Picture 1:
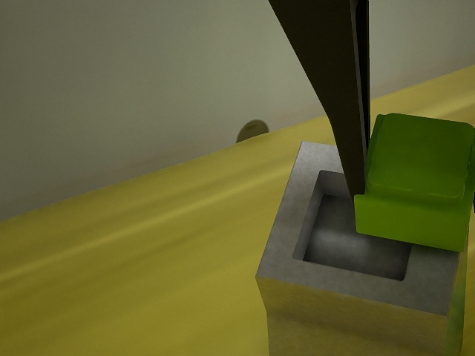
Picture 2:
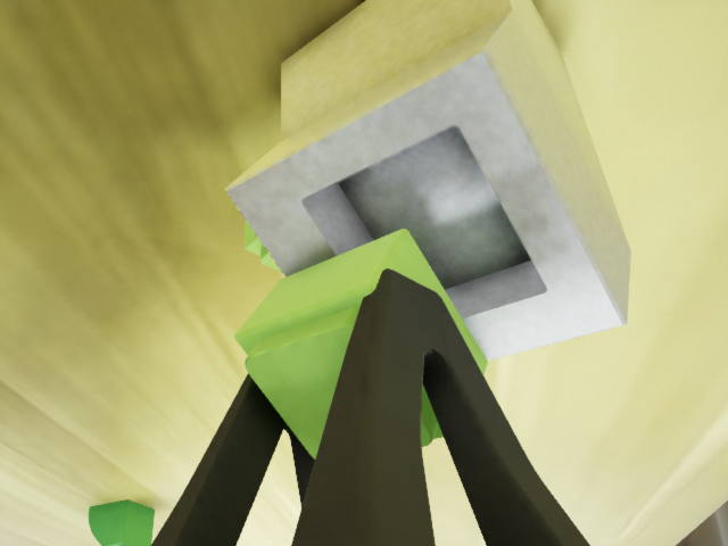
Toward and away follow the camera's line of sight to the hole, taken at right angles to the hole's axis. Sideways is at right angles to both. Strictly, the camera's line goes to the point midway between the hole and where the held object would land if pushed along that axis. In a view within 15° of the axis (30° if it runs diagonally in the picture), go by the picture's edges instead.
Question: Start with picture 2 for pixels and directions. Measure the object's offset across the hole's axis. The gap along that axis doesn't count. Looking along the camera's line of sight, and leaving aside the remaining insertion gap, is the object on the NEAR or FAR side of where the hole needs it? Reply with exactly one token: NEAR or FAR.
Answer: FAR
